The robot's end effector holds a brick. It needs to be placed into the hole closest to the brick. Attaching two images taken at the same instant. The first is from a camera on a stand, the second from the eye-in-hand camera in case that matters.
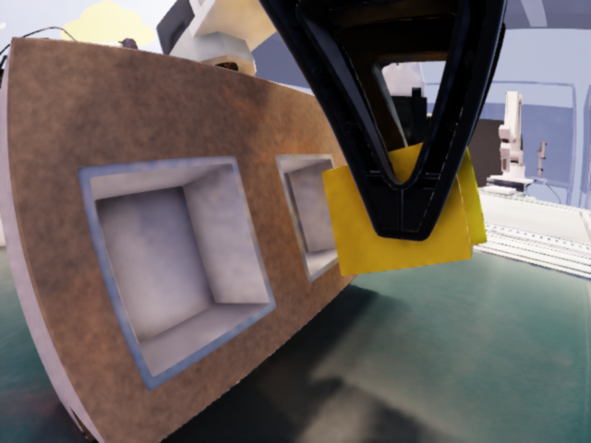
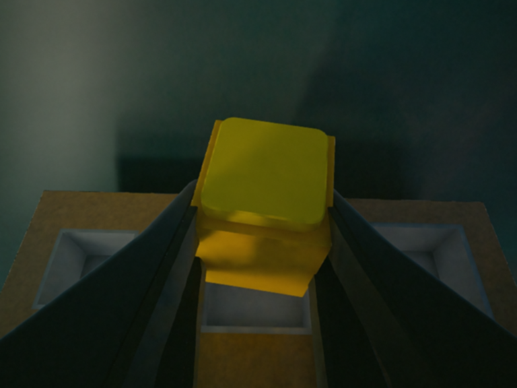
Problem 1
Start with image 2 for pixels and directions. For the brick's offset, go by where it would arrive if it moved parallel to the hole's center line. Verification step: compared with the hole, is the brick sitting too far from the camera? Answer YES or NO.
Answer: YES
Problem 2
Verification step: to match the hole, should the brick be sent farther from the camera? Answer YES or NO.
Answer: NO
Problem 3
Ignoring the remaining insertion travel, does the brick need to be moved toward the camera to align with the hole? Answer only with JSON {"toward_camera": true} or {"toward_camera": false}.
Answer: {"toward_camera": true}
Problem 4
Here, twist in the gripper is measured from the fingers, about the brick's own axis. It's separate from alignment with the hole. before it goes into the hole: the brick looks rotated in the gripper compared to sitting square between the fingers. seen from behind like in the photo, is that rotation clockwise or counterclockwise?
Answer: clockwise
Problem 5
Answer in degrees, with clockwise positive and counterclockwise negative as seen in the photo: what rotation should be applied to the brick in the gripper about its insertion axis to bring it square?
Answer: -8°
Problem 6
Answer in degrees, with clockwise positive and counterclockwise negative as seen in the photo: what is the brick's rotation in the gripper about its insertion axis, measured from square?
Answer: +8°
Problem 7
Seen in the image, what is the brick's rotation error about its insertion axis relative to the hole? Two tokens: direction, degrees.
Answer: clockwise 8
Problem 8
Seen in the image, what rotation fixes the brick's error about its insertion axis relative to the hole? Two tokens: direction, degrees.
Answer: anticlockwise 8
